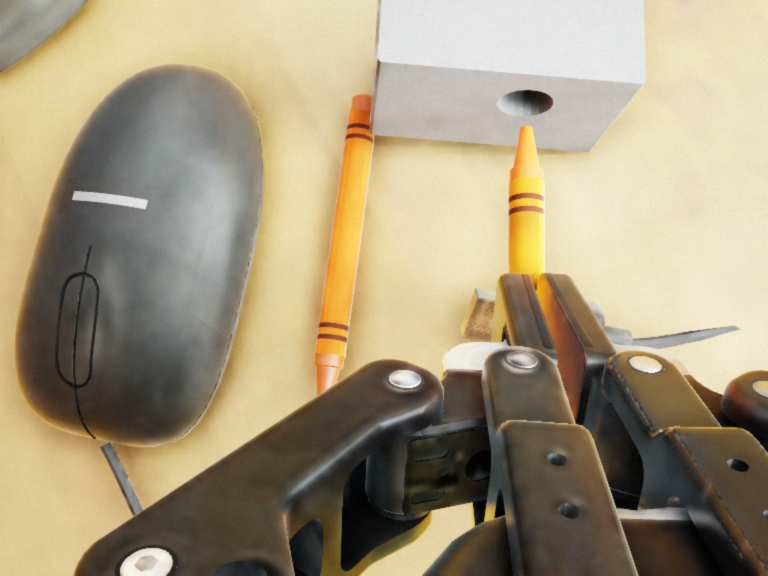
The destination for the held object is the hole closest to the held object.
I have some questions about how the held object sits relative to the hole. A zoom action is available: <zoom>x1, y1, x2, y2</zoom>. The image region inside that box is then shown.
<zoom>420, 70, 650, 300</zoom>
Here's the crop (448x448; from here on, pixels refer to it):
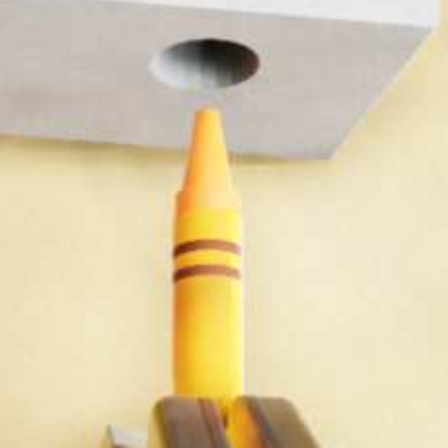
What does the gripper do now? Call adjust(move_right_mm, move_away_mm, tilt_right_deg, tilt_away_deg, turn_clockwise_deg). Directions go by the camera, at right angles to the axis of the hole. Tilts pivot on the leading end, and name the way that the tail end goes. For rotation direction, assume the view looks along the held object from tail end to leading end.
adjust(-0.3, -1.6, -1, -1, 0)
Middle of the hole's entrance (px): (204,65)
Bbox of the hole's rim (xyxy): [150, 38, 259, 90]
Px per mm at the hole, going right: 8.6
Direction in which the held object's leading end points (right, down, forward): [0.04, -0.97, 0.23]
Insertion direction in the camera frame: [0.05, -0.97, 0.24]
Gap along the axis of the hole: 5 mm
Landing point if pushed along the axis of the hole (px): (207,71)
